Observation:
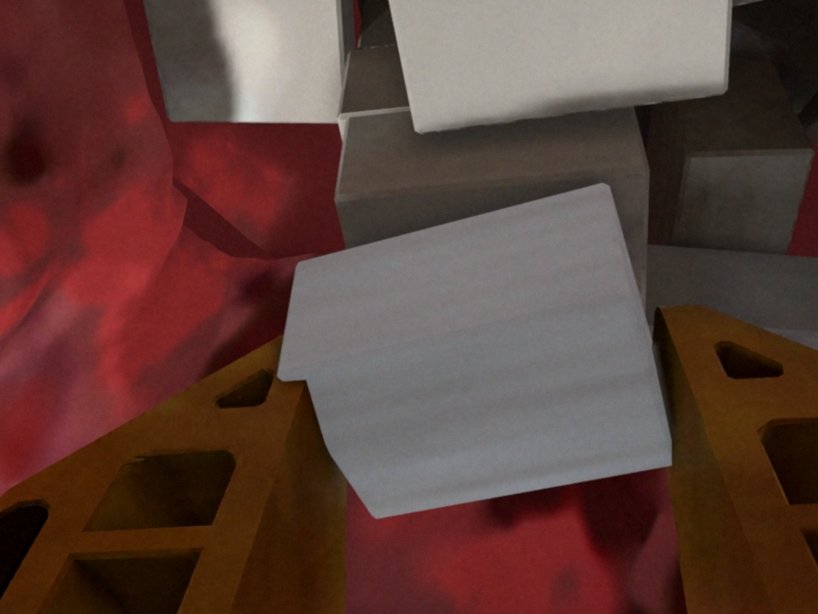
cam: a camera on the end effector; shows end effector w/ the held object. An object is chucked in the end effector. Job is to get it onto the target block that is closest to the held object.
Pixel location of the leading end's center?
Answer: (481, 306)
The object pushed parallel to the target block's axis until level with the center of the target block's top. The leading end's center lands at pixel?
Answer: (480, 272)
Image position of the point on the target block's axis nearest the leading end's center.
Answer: (499, 307)
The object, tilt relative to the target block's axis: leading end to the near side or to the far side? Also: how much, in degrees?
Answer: 1° to the near side
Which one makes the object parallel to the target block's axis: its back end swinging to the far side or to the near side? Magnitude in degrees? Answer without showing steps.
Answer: 1° to the near side
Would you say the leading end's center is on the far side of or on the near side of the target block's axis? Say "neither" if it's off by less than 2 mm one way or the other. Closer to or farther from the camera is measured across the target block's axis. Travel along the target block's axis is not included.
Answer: neither
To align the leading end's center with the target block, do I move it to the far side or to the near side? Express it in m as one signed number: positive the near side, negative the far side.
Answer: -0.0003
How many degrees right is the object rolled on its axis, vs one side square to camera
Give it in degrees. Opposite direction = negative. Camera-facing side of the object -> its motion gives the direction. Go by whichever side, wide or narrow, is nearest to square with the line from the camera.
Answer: -16
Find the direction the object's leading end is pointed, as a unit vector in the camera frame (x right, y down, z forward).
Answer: [0.03, -0.70, 0.72]
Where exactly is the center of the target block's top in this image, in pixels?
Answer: (498, 273)
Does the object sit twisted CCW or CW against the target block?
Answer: It sits twisted 12° CCW.
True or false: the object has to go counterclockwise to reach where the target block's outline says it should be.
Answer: False.
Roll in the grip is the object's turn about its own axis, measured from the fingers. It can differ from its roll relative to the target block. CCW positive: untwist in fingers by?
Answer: -12°
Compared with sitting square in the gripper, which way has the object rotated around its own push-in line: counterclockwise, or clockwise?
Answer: It has rotated counterclockwise, by 12 degrees.
